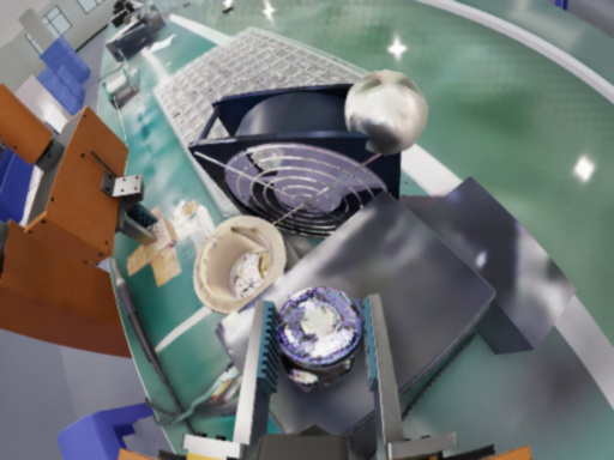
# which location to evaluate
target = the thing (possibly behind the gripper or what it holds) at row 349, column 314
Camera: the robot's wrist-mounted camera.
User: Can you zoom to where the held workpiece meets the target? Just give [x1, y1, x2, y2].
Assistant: [270, 260, 460, 450]
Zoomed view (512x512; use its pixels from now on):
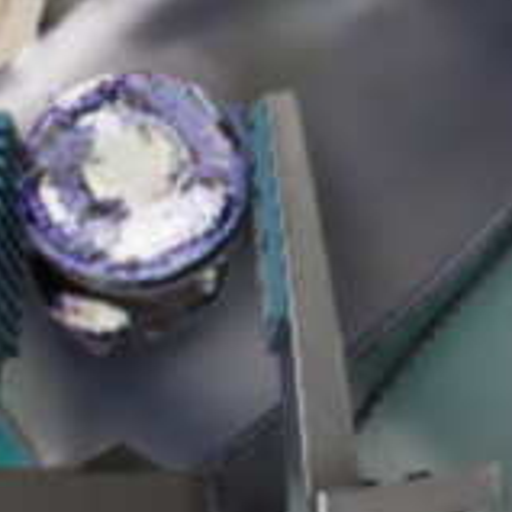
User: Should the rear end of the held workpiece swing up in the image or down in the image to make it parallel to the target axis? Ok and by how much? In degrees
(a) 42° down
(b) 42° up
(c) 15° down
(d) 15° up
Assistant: c
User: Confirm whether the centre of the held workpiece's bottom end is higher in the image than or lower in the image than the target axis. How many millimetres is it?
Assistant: higher, 10.4 mm
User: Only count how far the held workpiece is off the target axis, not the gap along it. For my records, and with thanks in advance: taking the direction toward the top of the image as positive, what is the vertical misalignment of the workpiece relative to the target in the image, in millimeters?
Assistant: +10.4 mm
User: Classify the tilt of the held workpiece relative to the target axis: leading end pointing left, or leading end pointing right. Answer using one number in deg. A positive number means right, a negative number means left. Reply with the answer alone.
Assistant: -7
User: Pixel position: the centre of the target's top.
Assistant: (120, 240)
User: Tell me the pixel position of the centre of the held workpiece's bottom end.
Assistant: (135, 187)
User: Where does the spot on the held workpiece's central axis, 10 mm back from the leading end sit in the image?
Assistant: (131, 168)
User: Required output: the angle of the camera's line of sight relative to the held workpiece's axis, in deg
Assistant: 21°
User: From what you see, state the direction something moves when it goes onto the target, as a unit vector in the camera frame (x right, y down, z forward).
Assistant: [0.24, 0.43, 0.87]
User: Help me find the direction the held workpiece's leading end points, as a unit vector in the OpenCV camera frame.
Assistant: [0.12, 0.65, 0.75]
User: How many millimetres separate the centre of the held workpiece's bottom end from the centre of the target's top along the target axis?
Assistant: Unclear from nearly end-on: about 0 to 17 mm. A side view would help.
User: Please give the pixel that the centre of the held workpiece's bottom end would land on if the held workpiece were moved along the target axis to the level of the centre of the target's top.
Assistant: (142, 191)
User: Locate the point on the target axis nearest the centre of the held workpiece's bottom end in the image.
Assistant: (112, 239)
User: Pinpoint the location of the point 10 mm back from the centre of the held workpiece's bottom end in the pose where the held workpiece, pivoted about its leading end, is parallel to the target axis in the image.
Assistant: (125, 181)
